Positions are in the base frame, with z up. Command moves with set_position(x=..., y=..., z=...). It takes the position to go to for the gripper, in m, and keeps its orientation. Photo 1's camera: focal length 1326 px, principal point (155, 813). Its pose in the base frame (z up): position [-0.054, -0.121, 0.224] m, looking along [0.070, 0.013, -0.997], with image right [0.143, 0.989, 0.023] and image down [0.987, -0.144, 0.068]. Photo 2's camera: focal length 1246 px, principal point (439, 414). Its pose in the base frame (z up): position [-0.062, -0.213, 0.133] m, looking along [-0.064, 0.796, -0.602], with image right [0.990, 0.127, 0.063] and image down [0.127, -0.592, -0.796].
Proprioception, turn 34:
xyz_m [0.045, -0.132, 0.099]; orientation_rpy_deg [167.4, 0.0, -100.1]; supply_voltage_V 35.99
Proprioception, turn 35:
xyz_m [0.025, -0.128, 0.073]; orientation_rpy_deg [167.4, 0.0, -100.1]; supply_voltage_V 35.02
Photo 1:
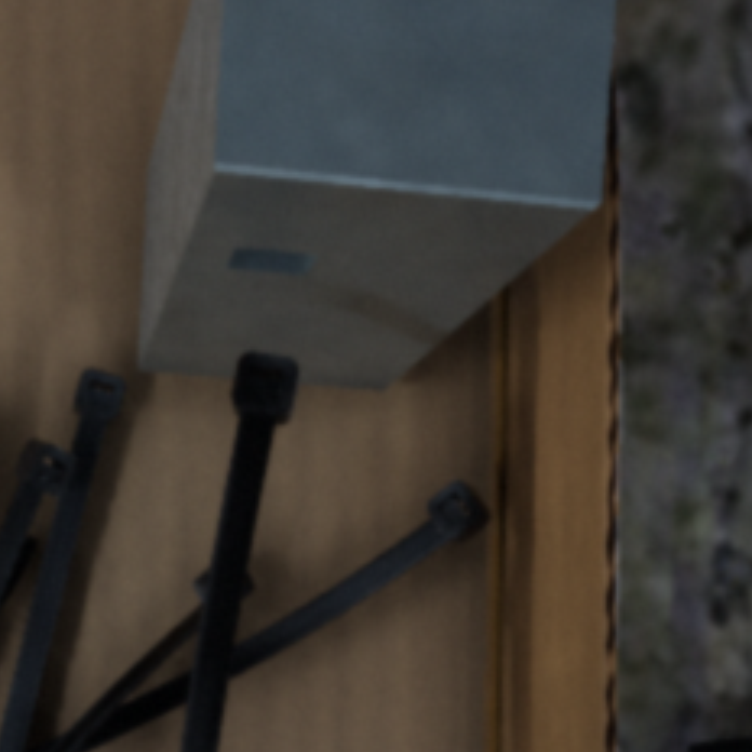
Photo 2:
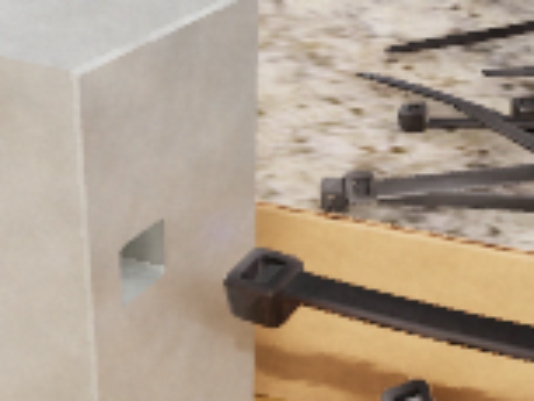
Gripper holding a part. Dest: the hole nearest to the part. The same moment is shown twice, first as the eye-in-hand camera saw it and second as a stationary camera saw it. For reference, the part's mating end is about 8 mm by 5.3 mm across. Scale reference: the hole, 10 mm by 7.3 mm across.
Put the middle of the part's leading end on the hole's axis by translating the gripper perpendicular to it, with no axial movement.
set_position(x=0.025, y=-0.128, z=0.073)

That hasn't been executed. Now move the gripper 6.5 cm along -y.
set_position(x=0.025, y=-0.193, z=0.073)
